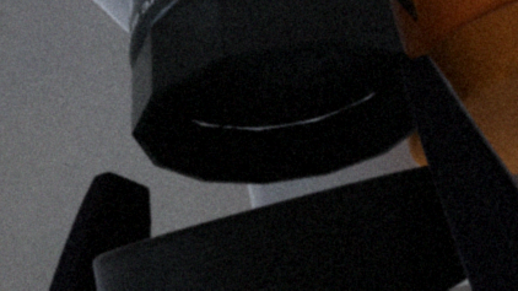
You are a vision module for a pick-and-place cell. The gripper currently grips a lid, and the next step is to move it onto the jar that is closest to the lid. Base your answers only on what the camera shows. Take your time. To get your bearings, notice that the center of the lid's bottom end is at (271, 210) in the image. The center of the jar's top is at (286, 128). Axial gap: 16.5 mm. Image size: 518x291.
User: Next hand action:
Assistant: Swing the lid's back end 7 deg left and 16 deg to the near side, pivoting on its leading end. Shift the lid 5.6 mm right and 3.6 mm to the near side. Then push it straight on.
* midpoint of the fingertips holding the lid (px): (260, 143)
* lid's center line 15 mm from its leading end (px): (290, 284)
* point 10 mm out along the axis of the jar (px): (293, 171)
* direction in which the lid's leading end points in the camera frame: [-0.25, -0.93, 0.26]
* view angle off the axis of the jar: 64 deg
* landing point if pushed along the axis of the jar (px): (262, 139)
